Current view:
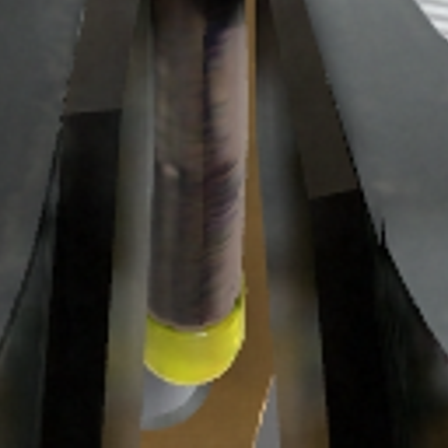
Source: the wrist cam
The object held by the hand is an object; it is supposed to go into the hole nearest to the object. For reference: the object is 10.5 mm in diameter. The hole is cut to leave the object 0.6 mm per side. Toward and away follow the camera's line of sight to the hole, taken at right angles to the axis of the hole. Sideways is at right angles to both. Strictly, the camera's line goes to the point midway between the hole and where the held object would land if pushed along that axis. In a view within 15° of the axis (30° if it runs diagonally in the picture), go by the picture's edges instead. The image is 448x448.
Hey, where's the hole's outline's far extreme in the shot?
(165, 310)
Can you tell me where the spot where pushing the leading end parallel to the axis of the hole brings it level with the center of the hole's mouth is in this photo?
(168, 384)
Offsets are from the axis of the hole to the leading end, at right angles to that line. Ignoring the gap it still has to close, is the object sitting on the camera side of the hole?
Yes
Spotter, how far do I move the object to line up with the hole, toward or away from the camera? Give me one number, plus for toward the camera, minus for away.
-1.2 mm
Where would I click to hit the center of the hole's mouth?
(143, 359)
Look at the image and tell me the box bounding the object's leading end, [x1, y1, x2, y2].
[135, 294, 240, 391]
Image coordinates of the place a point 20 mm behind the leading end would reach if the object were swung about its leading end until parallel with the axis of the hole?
(236, 239)
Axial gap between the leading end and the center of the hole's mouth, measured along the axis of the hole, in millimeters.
9.1 mm
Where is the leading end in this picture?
(187, 342)
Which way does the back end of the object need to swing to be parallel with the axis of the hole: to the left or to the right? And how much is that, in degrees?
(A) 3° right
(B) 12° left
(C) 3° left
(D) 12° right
D
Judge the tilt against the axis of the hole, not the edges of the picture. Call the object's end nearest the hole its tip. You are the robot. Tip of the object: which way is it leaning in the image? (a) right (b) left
a
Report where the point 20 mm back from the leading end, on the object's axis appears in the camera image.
(189, 229)
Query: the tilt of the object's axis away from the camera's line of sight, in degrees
28
